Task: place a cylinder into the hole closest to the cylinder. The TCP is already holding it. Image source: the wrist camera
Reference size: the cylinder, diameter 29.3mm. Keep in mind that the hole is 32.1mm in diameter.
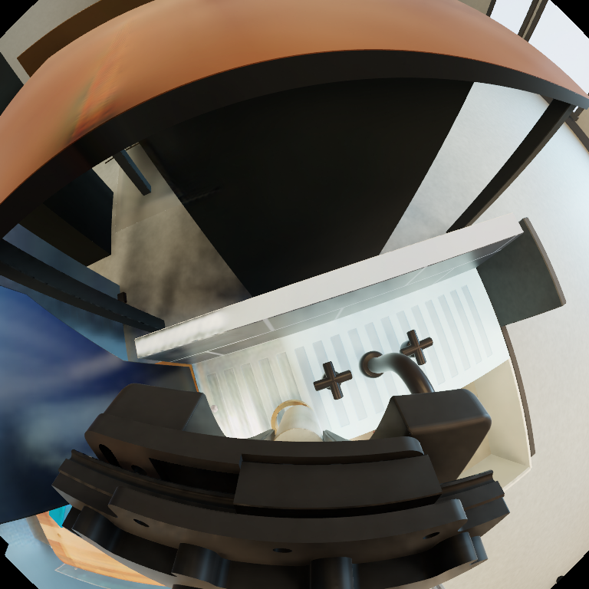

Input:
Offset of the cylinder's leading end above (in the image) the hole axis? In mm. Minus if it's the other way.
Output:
4.2

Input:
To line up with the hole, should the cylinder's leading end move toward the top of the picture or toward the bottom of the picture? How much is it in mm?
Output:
4.2 mm down

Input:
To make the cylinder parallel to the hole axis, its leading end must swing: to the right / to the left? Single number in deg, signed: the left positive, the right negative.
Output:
0
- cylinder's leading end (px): (299, 421)
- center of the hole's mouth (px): (293, 423)
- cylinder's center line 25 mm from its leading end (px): (299, 428)
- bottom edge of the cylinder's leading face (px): (299, 438)
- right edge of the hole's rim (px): (311, 422)
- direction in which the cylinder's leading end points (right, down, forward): [0.02, 0.27, 0.96]

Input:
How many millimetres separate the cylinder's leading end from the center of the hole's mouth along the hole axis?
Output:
Hard to tell when looking along the axis: roughly 0 to 21 mm. A side view would settle it.
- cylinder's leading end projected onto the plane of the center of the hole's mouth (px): (299, 418)
